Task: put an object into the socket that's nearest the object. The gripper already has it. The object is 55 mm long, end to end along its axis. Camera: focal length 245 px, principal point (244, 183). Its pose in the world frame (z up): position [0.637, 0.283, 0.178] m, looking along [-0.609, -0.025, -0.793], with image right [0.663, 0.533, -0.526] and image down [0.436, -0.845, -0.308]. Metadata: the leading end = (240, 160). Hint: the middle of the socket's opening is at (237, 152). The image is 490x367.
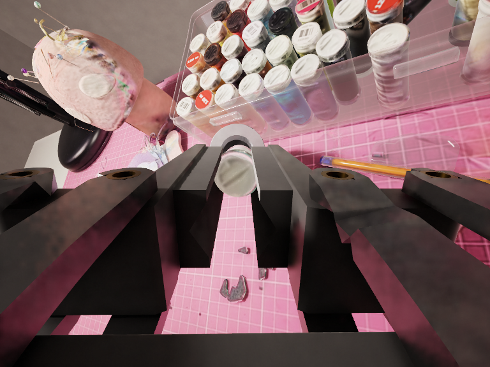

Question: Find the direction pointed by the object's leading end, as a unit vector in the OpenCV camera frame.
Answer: [0.01, -0.16, 0.99]
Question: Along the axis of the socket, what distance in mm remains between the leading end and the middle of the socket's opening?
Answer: Hard to tell from nearly end-on: roughly 0 to 15 mm. A side view would settle it.
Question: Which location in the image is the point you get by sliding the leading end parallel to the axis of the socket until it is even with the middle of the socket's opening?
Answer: (239, 160)
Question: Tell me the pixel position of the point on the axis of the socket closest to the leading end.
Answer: (237, 151)
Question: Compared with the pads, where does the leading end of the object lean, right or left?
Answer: Right
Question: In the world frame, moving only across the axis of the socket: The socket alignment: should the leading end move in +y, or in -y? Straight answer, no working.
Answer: +y
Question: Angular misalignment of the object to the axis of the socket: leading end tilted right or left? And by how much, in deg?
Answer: 3 deg right
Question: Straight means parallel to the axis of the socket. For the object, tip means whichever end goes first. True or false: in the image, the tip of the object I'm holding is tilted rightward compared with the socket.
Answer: True
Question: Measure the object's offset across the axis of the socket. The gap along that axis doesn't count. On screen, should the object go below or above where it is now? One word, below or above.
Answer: above
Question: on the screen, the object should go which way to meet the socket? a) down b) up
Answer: b
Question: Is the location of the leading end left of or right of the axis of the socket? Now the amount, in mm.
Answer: 1.5 mm right
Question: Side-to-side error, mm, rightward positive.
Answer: 1.5 mm
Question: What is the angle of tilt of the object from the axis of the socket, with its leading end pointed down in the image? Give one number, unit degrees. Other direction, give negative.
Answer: -6
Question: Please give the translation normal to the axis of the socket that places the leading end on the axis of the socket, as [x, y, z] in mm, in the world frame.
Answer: [-3.2, 4.0, 2.8]
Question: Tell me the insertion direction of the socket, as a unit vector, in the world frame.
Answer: [-0.66, 0.00, -0.75]
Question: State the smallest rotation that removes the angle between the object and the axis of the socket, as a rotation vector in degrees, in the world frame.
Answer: [-5, -1, 5]
